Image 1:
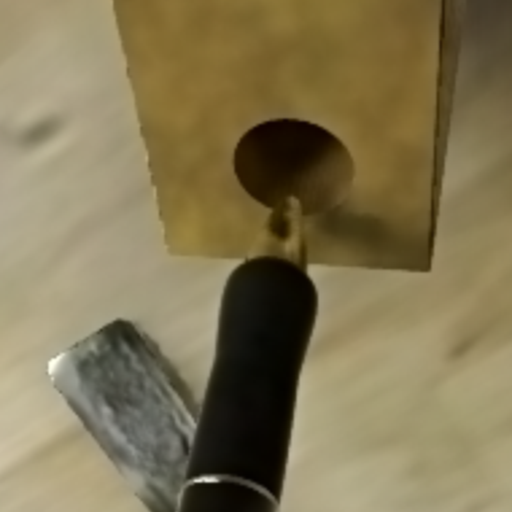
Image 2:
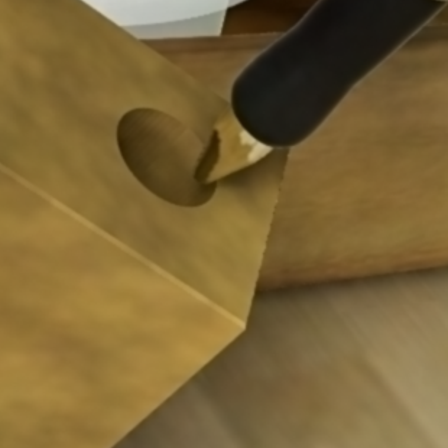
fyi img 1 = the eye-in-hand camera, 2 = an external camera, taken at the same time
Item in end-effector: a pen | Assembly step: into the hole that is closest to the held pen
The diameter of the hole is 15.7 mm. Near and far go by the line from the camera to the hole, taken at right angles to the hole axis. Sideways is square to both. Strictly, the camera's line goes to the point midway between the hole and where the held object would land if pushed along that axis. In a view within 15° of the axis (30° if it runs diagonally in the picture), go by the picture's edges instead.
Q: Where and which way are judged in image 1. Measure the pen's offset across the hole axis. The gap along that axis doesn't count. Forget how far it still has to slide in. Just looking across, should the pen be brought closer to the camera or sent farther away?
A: closer
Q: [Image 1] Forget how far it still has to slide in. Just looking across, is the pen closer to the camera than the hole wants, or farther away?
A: farther away
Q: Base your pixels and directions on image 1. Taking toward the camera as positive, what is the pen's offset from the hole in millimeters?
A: -5 mm
